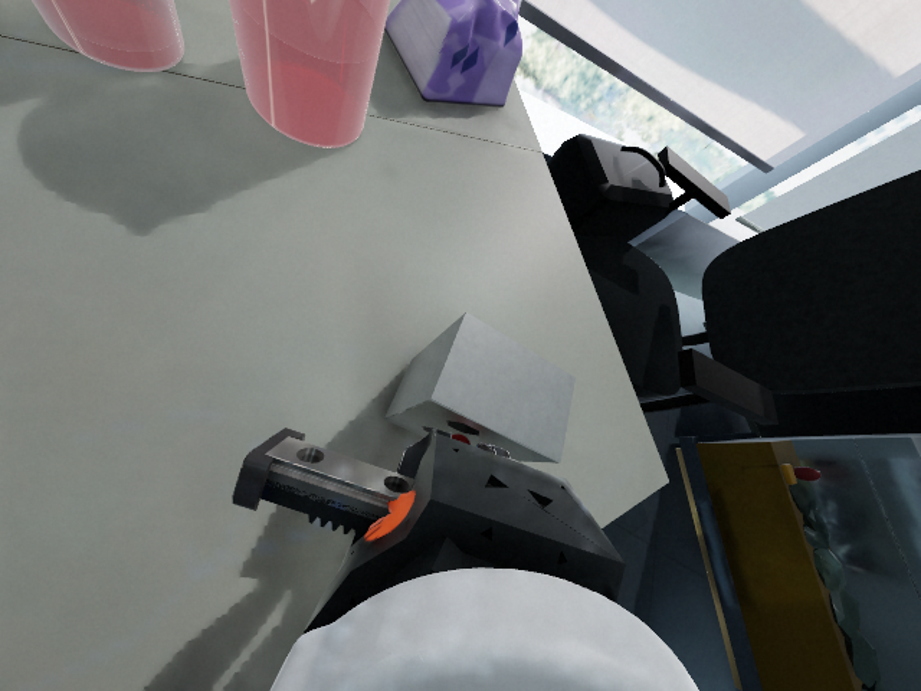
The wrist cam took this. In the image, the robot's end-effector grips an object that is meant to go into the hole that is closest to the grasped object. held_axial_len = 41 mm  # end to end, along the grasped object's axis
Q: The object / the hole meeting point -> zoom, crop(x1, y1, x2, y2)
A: crop(380, 350, 530, 500)
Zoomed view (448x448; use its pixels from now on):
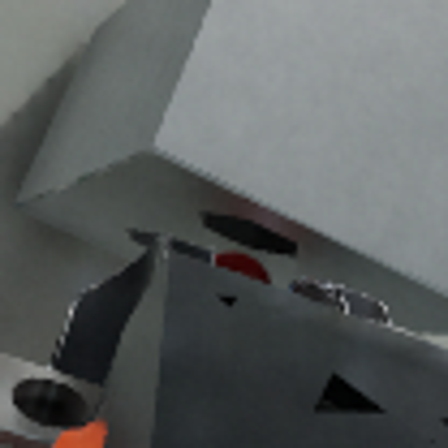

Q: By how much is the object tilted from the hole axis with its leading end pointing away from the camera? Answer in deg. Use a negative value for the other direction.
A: +5

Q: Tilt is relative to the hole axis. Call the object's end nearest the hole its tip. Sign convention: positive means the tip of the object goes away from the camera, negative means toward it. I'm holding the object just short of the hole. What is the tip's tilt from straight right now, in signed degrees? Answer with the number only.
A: 5

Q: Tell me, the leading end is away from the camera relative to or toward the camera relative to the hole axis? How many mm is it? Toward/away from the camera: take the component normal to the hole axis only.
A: Can't tell exactly from this view: probably between 1.0 mm toward and 12.0 mm away. I'd look again from closer, or from another side.

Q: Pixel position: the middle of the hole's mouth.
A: (248, 234)

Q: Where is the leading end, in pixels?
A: (243, 254)

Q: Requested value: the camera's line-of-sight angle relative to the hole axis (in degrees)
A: 77 deg

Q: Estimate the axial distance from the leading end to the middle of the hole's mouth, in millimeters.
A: 2.7 mm

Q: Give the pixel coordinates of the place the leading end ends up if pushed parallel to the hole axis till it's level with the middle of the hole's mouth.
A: (248, 239)
